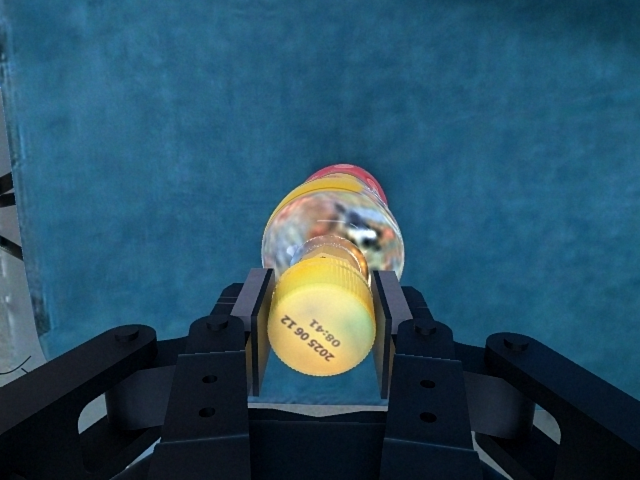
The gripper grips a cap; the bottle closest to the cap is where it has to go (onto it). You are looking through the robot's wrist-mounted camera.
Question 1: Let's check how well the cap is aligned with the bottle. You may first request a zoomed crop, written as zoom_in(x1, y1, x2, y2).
zoom_in(220, 180, 450, 410)
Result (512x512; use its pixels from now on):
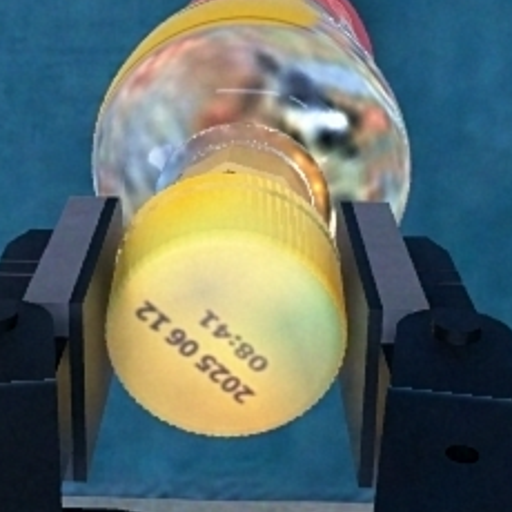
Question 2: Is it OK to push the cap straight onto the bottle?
No. Tilt the cap's rear end 5° left and 11° toward the camera, pivoting on its leading end. Move the cap 5.0 mm away from the camera. Then slide it straight on.
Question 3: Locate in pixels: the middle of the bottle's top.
(236, 235)
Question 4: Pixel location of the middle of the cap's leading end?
(227, 273)
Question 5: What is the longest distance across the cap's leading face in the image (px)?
226 px
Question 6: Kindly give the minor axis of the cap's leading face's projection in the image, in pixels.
195 px
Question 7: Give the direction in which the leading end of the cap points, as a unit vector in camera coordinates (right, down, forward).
[0.02, -0.40, 0.92]
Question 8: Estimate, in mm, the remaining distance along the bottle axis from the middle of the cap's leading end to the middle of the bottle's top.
34.3 mm
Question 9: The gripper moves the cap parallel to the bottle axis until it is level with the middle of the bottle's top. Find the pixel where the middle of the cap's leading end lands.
(242, 207)
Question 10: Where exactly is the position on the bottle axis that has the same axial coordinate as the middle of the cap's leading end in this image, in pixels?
(221, 307)
